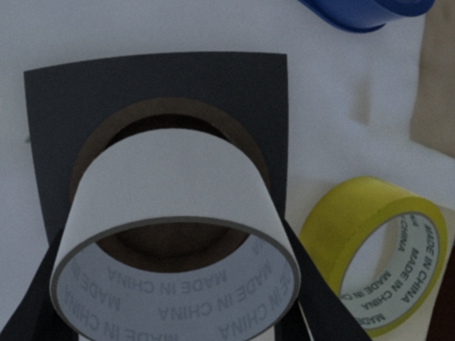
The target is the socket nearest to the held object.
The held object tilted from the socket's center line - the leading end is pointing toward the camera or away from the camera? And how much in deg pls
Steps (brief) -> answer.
If it were straight, the held object would be seen about 20° from end-on
It's seen about 41° from end-on
Its rear end leans 41 - 20 = 21° away from the camera, so its leading end points toward the camera
=> toward, 21 degrees
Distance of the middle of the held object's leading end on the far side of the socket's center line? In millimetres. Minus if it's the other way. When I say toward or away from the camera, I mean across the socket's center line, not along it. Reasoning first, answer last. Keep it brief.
Leading end at (171, 216), socket at (170, 202)
Gap along the axis ≈ 17.2 mm
Pushed straight in, it lands at (170, 203)
Its miss has a component of 1.3 px away from the camera
Scale that way ≈ 2.03 px/mm
Offset = 1.3 / 2.03 = 0.6 mm
=> 0.6
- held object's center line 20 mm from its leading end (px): (173, 252)
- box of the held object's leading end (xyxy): [75, 128, 265, 275]
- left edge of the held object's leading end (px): (78, 222)
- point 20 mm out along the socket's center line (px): (171, 217)
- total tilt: 21 degrees
